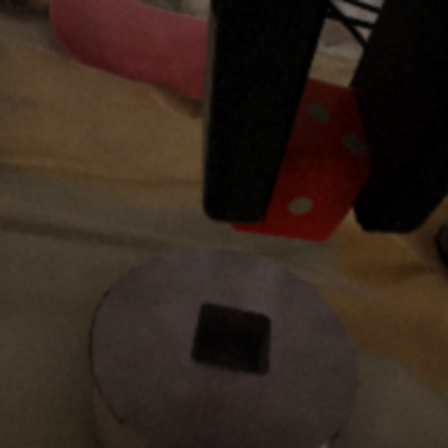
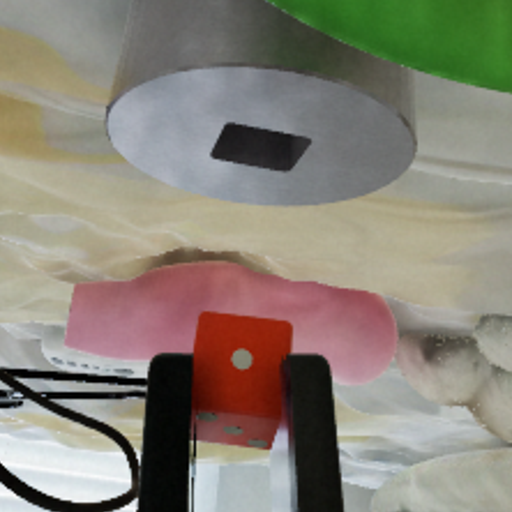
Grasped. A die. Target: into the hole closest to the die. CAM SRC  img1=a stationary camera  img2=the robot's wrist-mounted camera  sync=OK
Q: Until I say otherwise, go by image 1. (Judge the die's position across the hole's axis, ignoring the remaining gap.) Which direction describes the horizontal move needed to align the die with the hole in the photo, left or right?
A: Right
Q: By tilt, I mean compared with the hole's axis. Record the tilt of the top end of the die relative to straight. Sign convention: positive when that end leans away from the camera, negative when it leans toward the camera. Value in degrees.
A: -13°
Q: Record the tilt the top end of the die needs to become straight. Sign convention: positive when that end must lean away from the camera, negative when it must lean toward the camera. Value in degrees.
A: 13°
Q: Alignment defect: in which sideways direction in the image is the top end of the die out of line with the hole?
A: Right
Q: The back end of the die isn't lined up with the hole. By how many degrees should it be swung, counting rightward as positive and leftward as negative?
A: -6°
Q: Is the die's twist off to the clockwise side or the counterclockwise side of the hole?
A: counterclockwise
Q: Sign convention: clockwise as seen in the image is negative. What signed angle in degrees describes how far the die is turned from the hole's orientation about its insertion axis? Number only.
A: 10
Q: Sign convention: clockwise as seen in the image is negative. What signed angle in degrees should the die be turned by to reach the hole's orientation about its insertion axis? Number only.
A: -10
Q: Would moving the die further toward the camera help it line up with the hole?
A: Yes
